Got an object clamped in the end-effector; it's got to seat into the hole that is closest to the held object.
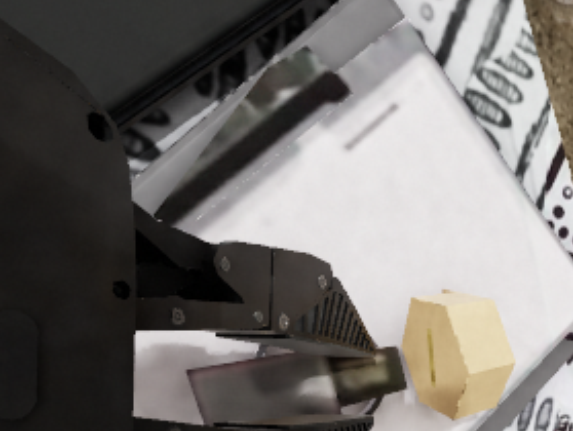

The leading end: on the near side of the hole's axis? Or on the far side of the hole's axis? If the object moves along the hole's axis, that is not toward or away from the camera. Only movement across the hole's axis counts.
far side
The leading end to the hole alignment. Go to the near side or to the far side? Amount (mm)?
15.9 mm to the near side
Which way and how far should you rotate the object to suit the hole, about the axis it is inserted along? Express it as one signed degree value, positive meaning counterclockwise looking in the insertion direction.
-11°
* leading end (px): [402, 367]
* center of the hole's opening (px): [431, 358]
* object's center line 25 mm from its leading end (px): [354, 378]
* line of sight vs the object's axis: 65°
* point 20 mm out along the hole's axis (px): [393, 367]
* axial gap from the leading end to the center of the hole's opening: 8.3 mm
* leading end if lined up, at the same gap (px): [416, 362]
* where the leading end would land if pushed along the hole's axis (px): [417, 363]
